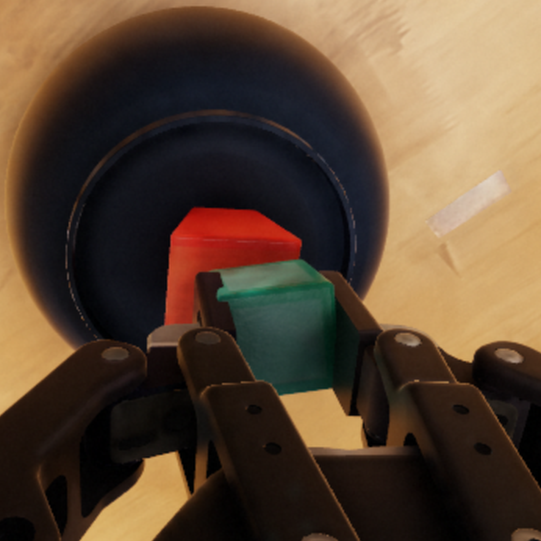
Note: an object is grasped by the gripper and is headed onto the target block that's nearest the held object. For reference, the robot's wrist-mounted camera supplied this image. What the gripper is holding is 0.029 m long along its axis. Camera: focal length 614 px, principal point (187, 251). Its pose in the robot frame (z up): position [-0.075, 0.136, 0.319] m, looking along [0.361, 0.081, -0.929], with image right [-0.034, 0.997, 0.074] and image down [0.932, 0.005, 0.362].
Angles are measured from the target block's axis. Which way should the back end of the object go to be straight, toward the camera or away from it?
Away from the camera, by 10°.
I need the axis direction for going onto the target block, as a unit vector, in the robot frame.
[0.00, 0.00, -1.00]
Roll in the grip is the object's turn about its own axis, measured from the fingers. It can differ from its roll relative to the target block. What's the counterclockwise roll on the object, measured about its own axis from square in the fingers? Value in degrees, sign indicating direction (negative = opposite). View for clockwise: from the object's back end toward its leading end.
+8
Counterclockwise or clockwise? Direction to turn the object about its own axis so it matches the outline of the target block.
clockwise
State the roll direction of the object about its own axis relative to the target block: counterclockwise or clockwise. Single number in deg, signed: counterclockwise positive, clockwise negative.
+10
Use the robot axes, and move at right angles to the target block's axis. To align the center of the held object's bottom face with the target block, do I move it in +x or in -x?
+x
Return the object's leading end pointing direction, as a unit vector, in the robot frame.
[0.18, 0.01, -0.98]
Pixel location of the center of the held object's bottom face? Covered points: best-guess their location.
(258, 309)
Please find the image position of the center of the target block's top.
(231, 295)
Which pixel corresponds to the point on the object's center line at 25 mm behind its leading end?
(276, 338)
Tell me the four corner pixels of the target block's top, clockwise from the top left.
(171, 234), (303, 240), (286, 351), (163, 347)
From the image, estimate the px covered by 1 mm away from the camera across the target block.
2.9
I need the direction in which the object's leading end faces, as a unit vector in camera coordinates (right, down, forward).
[-0.07, -0.19, 0.98]
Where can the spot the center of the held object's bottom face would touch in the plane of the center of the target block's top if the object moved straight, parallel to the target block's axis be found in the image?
(250, 288)
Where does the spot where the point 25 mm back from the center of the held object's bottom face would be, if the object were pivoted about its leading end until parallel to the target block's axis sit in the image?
(276, 354)
